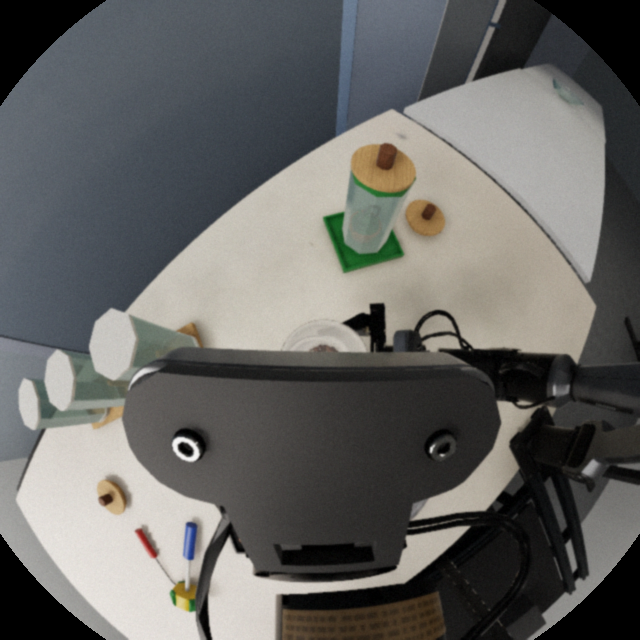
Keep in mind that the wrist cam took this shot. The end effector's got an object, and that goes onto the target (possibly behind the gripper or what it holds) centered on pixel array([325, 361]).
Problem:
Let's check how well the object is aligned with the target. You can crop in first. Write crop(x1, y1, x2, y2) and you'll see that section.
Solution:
crop(250, 300, 390, 440)
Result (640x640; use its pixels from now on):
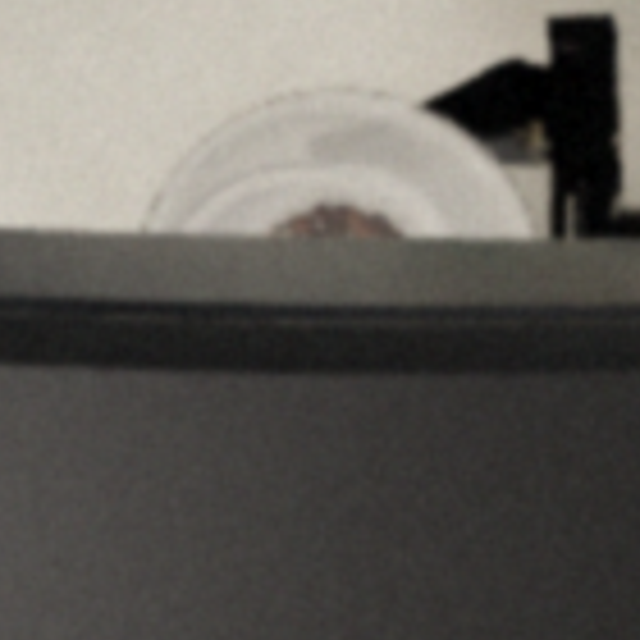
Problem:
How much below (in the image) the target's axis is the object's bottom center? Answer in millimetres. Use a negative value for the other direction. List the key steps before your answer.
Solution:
Bottom at (297, 304), target at (345, 280)
Gap along the axis ≈ 11.2 mm
Pushed straight on, it lands at (298, 306)
Its miss has a component of 26.5 px down in the image
Scale that way ≈ 5.74 px/mm
Offset = 26.5 / 5.74 = 4.6 mm
Answer: +4.6
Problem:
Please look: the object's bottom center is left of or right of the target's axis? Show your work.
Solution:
Bottom at (297, 304), target at (345, 280)
Gap along the axis ≈ 11.2 mm
Pushed straight on, it lands at (298, 306)
Its miss has a component of 47.3 px left
Scale that way ≈ 5.77 px/mm
Offset = 47.3 / 5.77 = 8.2 mm
Answer: Left
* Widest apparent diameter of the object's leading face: 285 px
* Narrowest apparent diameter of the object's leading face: 280 px
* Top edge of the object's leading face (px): (298, 161)
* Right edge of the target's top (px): (463, 279)
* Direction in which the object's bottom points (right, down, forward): [-0.06, 0.06, 1.00]
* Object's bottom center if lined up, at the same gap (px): (347, 276)
